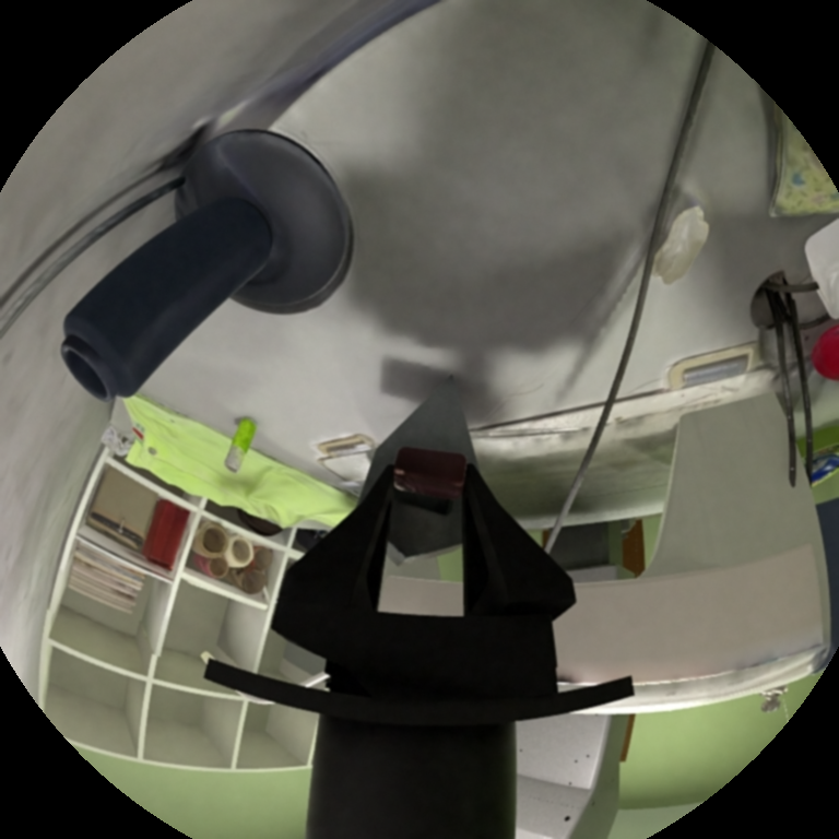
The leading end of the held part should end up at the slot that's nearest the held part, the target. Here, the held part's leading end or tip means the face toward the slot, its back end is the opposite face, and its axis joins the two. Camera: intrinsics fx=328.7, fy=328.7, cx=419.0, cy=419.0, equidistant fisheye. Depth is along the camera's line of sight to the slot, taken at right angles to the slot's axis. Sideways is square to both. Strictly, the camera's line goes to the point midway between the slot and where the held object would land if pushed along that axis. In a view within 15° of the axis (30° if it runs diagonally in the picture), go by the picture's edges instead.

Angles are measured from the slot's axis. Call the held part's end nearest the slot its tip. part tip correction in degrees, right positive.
-15
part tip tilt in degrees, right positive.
15
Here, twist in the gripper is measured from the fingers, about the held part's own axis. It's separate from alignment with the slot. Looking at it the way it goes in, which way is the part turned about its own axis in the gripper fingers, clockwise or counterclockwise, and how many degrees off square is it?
9° clockwise
